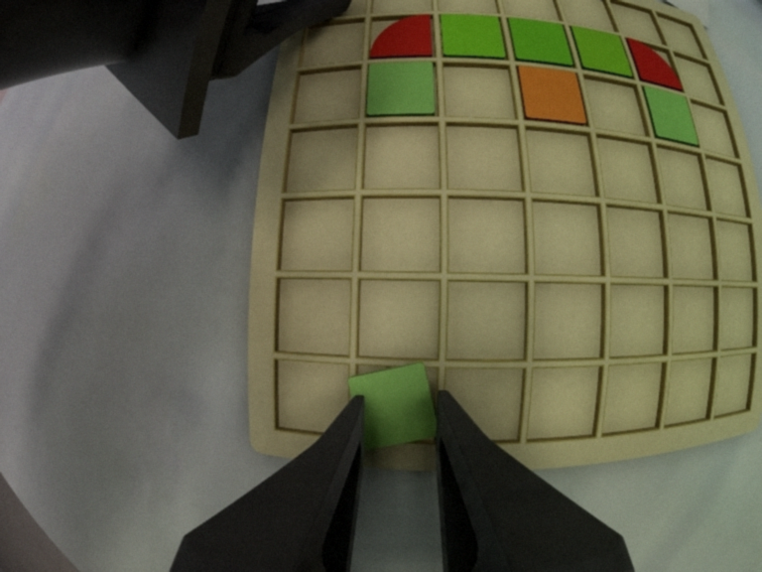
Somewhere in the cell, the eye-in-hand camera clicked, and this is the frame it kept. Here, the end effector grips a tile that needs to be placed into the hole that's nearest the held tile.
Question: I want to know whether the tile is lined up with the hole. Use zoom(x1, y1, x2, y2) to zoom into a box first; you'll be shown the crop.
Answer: zoom(320, 330, 490, 500)
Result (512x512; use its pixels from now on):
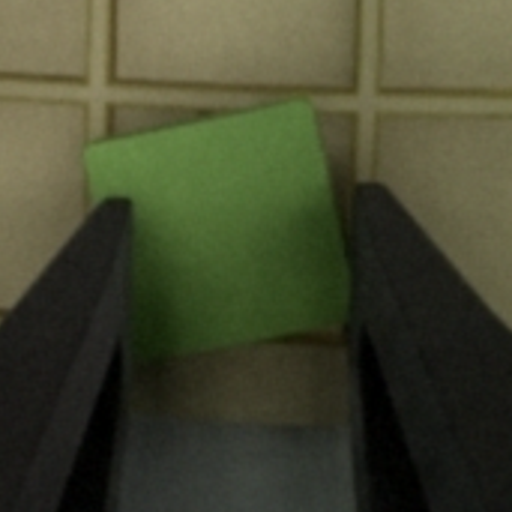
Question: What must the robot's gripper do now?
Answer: Turn the tile 15° clockwise, as seen from its back end. Then slide it straight in.
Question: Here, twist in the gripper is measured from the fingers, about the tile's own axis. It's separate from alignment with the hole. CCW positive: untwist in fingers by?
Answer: -14°
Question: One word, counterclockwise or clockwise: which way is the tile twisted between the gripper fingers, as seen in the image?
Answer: counterclockwise
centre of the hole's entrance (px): (226, 227)
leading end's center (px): (222, 227)
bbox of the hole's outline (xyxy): [104, 106, 354, 341]
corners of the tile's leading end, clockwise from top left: (86, 139), (311, 91), (359, 309), (138, 351)
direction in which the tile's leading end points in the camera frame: [0.11, 0.09, 0.99]
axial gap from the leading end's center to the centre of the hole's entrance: 0.9 mm
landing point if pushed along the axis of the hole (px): (223, 224)
